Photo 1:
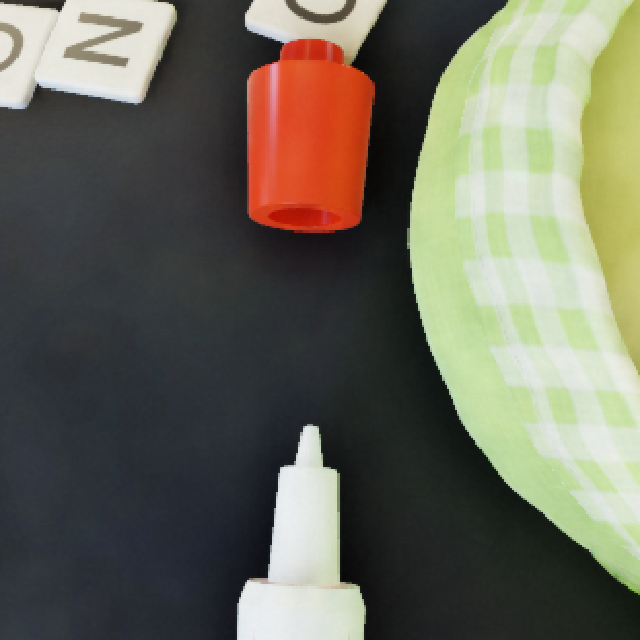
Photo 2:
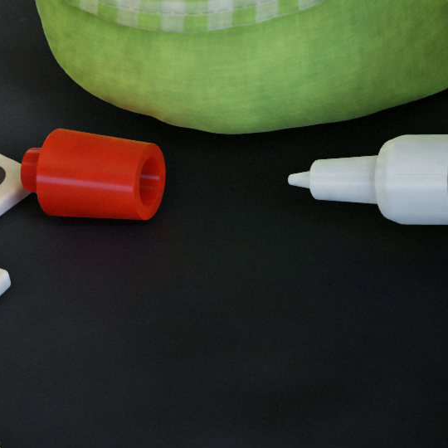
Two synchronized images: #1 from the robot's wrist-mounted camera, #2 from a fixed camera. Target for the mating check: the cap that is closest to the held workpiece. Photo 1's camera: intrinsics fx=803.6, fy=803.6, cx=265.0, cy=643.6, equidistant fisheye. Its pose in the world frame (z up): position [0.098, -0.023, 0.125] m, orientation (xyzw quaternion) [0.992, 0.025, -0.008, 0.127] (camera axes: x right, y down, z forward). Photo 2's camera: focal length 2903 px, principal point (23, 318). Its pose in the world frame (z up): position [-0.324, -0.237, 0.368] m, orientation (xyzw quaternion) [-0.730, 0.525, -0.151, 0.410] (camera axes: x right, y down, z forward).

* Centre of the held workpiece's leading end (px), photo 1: (311, 426)
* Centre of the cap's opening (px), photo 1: (304, 218)
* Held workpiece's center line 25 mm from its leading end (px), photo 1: (302, 603)
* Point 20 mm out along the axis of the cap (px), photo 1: (298, 351)
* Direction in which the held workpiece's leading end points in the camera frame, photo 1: [0.05, -0.99, -0.14]
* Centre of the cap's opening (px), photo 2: (150, 181)
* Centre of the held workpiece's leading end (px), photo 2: (289, 179)
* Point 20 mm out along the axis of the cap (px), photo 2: (238, 191)
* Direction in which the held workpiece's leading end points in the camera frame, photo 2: [-0.86, -0.02, 0.51]
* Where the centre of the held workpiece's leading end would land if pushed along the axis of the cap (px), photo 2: (151, 165)
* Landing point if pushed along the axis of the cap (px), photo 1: (321, 214)

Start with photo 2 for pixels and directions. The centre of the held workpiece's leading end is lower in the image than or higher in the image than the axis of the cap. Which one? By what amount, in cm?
Higher, 0.34 cm

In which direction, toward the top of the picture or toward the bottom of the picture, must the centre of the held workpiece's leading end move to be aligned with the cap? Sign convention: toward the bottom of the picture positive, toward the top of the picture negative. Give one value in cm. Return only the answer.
0.34

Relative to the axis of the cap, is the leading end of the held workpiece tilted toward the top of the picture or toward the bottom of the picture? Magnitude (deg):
Down, 5 deg

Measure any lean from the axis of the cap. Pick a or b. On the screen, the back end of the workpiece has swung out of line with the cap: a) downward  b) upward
b

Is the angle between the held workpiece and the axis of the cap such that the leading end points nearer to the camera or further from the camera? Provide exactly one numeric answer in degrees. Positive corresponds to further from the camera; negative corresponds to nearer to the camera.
4

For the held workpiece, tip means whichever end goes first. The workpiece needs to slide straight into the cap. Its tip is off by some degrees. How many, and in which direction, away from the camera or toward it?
4 degrees, away from the camera.
